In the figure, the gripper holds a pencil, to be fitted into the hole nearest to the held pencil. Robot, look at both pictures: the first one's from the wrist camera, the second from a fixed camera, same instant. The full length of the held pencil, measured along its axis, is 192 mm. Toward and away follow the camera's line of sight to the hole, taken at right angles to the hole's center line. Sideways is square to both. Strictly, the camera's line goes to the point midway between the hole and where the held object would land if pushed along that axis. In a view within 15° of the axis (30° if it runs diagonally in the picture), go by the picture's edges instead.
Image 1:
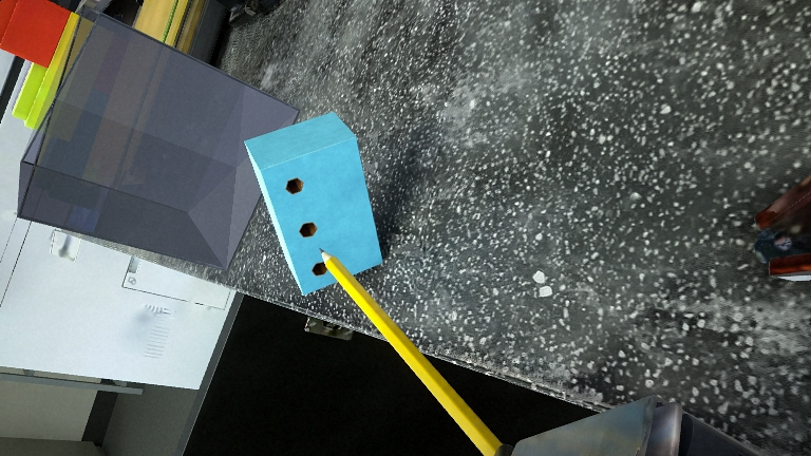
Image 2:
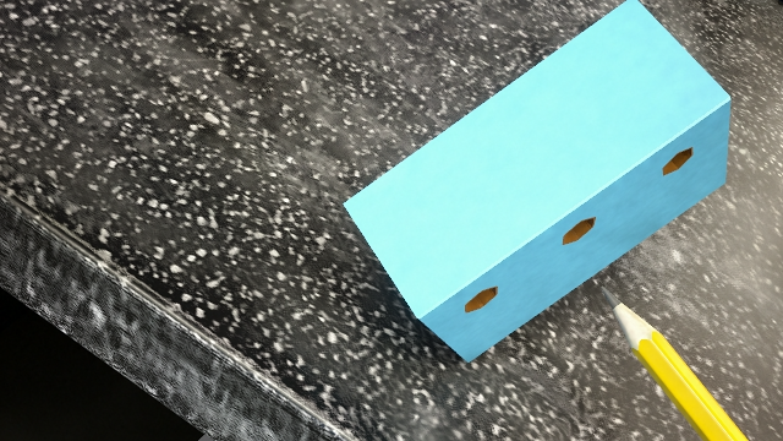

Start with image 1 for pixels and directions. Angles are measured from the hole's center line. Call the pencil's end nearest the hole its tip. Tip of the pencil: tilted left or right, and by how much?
Left by 7°
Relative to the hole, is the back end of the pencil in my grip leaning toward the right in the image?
Yes
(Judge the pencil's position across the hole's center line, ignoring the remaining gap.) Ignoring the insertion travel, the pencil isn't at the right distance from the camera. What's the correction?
Bring it closer to the camera.
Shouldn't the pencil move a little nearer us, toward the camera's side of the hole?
Yes
